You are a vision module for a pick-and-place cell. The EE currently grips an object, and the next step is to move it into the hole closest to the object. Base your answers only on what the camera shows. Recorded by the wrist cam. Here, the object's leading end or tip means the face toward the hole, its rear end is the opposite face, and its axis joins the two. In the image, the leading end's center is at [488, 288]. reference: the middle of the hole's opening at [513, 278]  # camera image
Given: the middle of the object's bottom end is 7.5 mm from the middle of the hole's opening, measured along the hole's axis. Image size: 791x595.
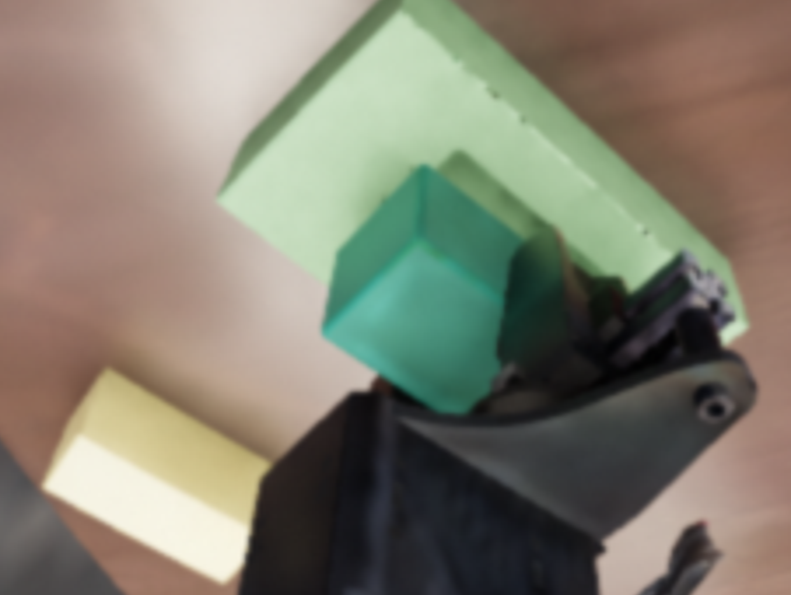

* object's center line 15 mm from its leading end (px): [490, 331]
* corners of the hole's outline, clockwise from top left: [361, 236], [459, 146], [656, 317], [560, 389]
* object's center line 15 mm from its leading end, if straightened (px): [488, 332]
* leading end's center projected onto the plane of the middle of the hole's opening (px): [489, 268]
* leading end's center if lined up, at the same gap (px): [514, 298]
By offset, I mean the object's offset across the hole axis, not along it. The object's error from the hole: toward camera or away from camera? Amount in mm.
Toward camera, 2.6 mm.
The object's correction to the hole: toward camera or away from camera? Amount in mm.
Away from camera, 2.6 mm.
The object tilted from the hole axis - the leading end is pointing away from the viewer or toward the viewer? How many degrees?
1° away
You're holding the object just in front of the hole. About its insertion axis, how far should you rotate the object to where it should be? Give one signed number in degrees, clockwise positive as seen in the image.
+2°
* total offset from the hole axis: 5.9 mm
